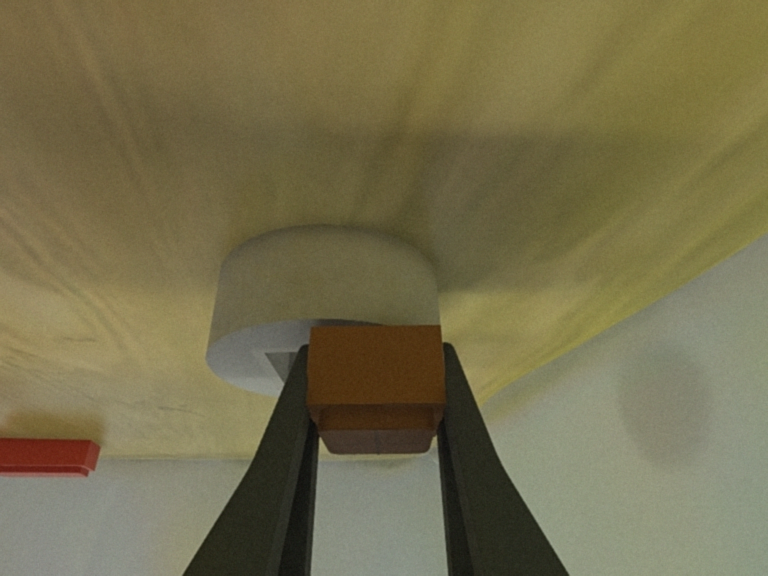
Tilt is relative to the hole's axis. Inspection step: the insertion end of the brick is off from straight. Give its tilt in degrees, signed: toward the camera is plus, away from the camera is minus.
-1.9°

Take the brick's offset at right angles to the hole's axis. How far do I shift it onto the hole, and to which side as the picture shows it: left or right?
14.4 mm to the left

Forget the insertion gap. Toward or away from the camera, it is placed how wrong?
Too much toward the camera

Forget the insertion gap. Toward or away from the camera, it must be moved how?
Away from the camera

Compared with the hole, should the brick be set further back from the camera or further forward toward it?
Further back
